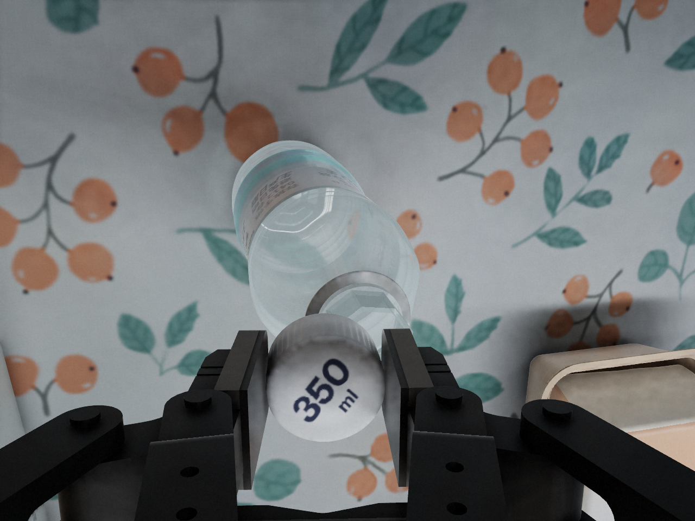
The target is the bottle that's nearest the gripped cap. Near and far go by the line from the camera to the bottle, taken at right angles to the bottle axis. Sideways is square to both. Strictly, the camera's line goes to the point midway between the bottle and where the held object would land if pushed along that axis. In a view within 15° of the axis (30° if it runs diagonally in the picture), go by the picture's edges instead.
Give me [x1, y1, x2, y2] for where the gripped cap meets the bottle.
[130, 171, 480, 521]
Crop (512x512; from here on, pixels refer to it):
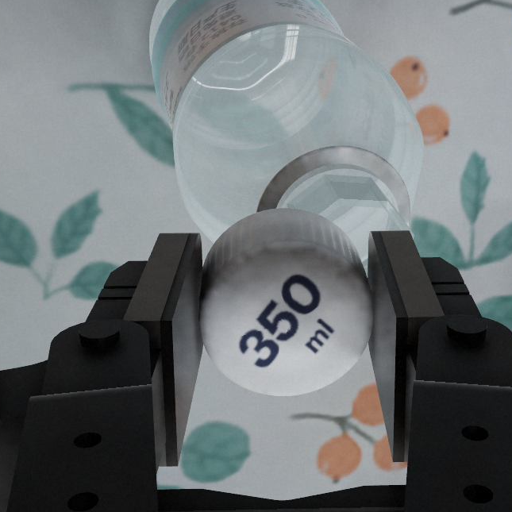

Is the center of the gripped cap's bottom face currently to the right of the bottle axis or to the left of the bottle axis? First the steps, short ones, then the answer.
Leading end at [282, 283], bottle at [352, 255]
Gap along the axis ≈ 4.0 mm
Pushed straight on, it lands at [278, 272]
Its miss has a component of 74.6 px left
Scale that way ≈ 5.37 px/mm
Offset = 74.6 / 5.37 = 13.9 mm
=> Left

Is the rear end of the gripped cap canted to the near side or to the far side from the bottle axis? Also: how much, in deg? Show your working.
Leading end at [282, 283]
10 mm back along its center line: [286, 310]
If it were straight, that would be at [293, 312]
The difference has a component of 5.2 px to the near side
At about 4.91 px/mm, that's 5.2 / 4.91 = 1.1 mm
Its rear end leans asin(1.1 / 10) = 6° that way, so its leading end points to the far side
=> Near side, 6°

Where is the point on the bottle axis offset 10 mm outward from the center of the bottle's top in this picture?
[367, 282]

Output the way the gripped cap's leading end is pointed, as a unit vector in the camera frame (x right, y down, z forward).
[-0.10, -0.30, 0.95]

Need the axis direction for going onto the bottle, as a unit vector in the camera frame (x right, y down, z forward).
[-0.22, -0.35, 0.91]

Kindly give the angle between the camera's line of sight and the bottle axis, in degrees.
33°

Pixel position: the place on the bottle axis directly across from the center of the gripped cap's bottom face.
[358, 265]
